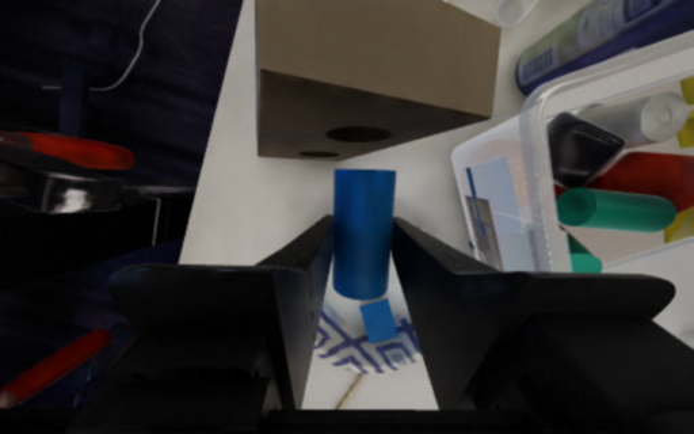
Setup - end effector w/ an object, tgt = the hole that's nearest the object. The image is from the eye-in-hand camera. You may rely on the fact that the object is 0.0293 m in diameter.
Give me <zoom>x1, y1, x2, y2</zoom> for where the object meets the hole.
<zoom>260, 70, 530, 340</zoom>
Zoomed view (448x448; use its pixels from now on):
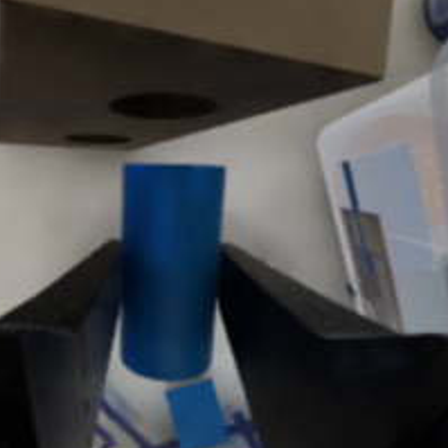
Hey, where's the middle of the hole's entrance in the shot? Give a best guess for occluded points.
(162, 108)
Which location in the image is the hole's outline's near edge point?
(162, 93)
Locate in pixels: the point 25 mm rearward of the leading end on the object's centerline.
(170, 250)
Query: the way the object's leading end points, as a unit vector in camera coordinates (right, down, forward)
[0.03, -0.98, -0.21]
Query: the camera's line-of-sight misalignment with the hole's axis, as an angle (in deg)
77
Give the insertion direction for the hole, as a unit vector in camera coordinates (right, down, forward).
[0.01, -0.99, -0.15]
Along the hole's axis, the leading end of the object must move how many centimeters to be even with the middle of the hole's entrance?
1.5 cm
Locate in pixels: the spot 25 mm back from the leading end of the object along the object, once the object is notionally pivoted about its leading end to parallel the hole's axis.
(171, 251)
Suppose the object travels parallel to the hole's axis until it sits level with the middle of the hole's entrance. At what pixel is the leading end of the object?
(175, 108)
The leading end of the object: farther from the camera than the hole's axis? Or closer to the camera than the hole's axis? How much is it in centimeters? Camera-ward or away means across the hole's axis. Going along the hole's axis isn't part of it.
Unclear from this view: somewhere between 0.1 cm closer and 1.0 cm farther. I'd look again from closer, or from another side.
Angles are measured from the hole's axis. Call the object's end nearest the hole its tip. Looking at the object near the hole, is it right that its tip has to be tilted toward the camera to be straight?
No
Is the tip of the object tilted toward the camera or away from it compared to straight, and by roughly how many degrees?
Toward the camera, 4°
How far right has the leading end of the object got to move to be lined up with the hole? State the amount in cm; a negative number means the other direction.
-0.3
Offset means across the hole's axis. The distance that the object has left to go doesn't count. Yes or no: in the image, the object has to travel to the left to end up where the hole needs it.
Yes
